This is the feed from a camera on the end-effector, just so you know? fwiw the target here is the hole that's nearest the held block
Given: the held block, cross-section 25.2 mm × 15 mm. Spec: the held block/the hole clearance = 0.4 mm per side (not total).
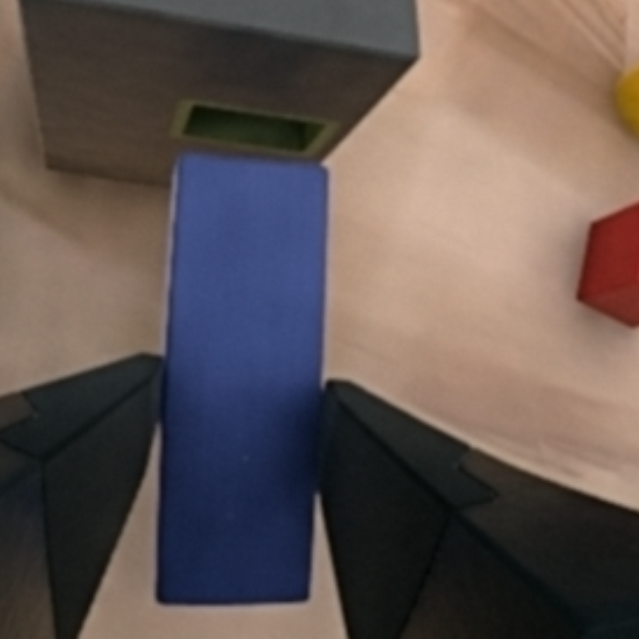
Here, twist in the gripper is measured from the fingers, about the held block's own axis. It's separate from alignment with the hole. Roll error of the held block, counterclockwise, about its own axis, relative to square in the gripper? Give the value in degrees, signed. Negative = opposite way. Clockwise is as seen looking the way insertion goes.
-9
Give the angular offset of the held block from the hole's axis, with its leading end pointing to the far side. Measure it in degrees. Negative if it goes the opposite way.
-8
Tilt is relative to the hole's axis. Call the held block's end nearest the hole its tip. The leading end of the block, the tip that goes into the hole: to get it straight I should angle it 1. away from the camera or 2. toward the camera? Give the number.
1
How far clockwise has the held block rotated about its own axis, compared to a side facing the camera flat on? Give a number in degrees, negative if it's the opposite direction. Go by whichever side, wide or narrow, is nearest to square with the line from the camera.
+9
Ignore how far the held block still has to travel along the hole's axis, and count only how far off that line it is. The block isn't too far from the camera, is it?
No, it isn't.
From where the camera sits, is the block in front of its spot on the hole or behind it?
in front
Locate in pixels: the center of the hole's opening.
[252, 130]
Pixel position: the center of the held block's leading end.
[249, 166]
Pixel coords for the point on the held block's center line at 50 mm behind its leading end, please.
[234, 455]
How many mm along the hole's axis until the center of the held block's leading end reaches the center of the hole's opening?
12 mm
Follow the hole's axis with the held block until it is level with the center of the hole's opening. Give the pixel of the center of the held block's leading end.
[253, 103]
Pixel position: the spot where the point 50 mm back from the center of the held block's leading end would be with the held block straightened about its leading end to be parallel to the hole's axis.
[230, 461]
